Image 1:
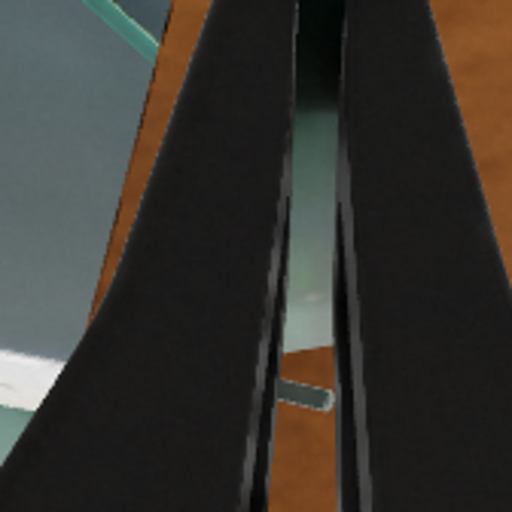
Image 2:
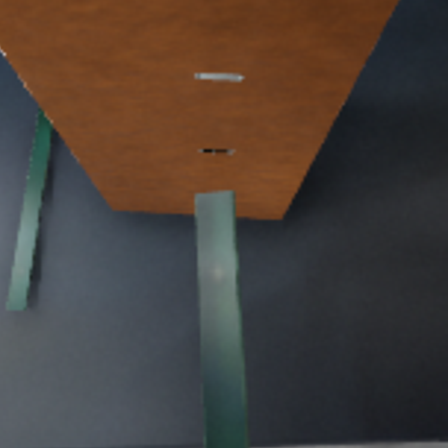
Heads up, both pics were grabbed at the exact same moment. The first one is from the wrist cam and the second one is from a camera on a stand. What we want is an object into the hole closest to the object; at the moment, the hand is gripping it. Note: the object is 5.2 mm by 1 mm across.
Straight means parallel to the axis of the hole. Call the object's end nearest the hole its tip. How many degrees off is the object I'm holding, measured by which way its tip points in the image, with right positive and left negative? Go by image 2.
-5.5°
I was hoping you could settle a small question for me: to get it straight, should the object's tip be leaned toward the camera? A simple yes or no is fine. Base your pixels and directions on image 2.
No
